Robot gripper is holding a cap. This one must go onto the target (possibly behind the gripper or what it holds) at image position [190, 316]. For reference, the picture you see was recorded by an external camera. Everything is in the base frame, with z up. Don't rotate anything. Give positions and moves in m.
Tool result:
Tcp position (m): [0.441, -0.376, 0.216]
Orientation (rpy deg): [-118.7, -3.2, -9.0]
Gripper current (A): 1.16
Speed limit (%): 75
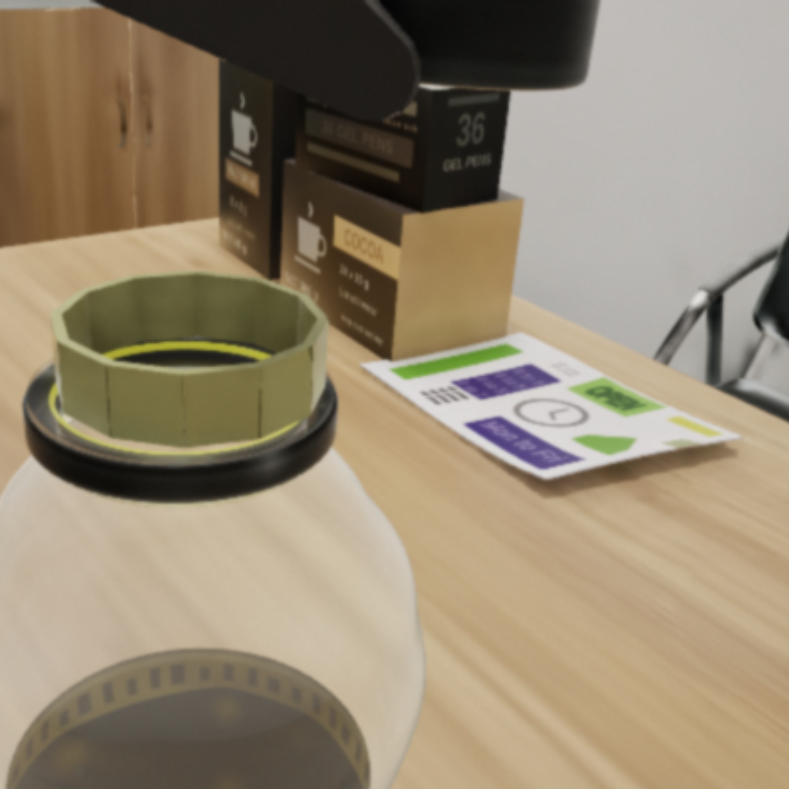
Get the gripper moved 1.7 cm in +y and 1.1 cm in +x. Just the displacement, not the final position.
[0.011, 0.017, 0.000]

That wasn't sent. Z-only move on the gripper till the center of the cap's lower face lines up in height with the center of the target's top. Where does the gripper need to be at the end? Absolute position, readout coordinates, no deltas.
[0.441, -0.376, 0.182]

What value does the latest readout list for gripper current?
1.16 A
